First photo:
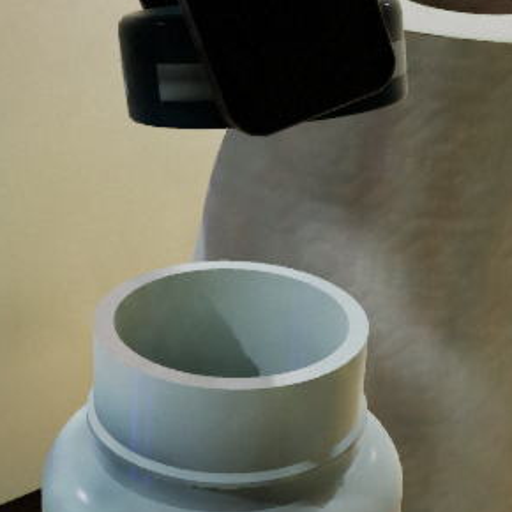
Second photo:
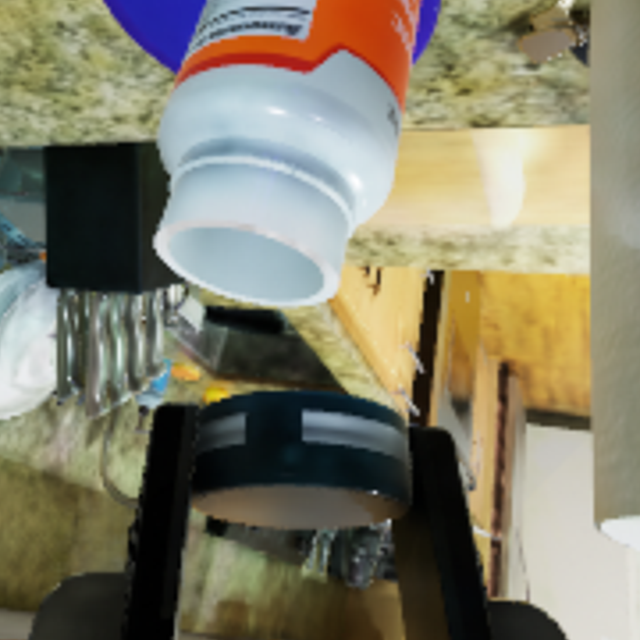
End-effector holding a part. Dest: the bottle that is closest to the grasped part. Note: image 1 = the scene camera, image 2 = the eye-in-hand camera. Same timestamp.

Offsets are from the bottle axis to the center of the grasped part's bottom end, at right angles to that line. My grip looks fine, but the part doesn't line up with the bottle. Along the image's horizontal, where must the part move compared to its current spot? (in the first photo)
To the left of it.
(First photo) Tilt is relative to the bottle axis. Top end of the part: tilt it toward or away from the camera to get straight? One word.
toward
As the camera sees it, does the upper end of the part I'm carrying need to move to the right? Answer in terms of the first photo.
Yes
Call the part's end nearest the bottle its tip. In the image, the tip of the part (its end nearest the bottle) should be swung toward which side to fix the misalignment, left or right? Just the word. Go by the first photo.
left
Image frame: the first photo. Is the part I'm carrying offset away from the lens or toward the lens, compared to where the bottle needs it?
It's offset away from the lens.
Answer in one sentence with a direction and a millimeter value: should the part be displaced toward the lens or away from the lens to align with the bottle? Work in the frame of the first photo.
It should be displaced 18.0 mm toward the lens.
